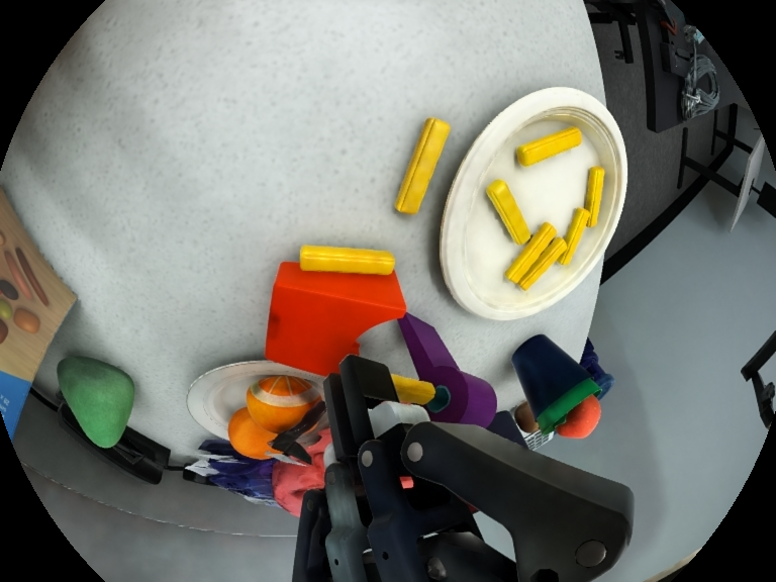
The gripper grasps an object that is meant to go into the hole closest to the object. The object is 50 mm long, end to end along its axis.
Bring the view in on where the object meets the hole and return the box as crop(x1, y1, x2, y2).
crop(370, 370, 480, 480)
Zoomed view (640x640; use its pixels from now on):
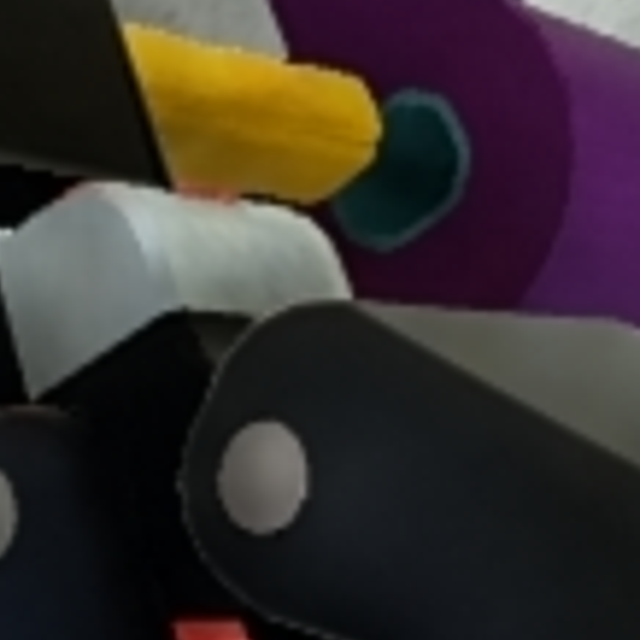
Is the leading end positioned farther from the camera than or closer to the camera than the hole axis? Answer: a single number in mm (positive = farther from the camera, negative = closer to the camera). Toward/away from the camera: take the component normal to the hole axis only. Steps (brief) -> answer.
Leading end at (338, 140), hole at (396, 170)
Gap along the axis ≈ 8.0 mm
Pushed straight in, it lands at (386, 152)
Its miss has a component of 14.1 px farther from the camera
Scale that way ≈ 8.37 px/mm
Offset = 14.1 / 8.37 = 1.7 mm
So: 1.7
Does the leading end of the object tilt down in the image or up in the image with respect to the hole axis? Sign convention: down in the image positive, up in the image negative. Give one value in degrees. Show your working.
Leading end at (338, 140)
20 mm back along its center line: (187, 112)
If it were straight, that would be at (197, 104)
The difference has a component of 10.0 px down in the image
At about 11.67 px/mm, that's 10.0 / 11.67 = 0.9 mm
Its rear end leans asin(0.9 / 20) = 3° that way, so its leading end points up in the image
So: -3
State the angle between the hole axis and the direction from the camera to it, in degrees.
35 degrees
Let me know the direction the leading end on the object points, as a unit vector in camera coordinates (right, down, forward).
[0.73, 0.37, 0.57]
